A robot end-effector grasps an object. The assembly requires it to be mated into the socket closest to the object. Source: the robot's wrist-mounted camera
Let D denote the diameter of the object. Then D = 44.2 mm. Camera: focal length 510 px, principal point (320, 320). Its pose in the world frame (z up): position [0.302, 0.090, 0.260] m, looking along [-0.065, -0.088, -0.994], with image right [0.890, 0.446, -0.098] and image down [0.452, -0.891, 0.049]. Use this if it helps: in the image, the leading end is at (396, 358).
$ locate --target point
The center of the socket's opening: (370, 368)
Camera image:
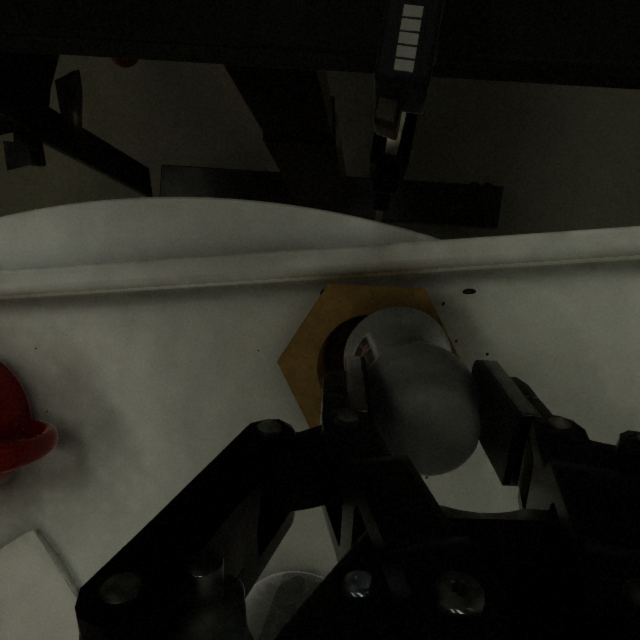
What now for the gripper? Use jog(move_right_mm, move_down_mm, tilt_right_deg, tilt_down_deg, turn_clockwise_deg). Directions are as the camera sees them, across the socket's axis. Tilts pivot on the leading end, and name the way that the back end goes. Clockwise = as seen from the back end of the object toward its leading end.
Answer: jog(-10.7, 5.3, -5, -11, 0)
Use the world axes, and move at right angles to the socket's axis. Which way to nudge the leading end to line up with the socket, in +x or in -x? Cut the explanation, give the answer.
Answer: -x
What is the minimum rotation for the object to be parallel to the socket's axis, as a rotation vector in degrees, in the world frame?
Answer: [-7, -10, 0]
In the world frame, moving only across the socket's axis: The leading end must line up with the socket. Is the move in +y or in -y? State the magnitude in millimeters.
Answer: 9.6 mm -y
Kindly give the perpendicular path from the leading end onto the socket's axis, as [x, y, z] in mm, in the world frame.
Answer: [-7.1, -9.6, 0.0]
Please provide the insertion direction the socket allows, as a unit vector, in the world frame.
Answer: [0.00, 0.00, -1.00]
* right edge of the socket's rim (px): (425, 369)
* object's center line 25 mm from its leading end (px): (406, 379)
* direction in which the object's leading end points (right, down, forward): [0.00, -0.23, 0.97]
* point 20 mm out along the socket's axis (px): (370, 376)
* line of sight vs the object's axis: 20 deg
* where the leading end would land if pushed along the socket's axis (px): (396, 356)
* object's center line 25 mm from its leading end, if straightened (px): (400, 366)
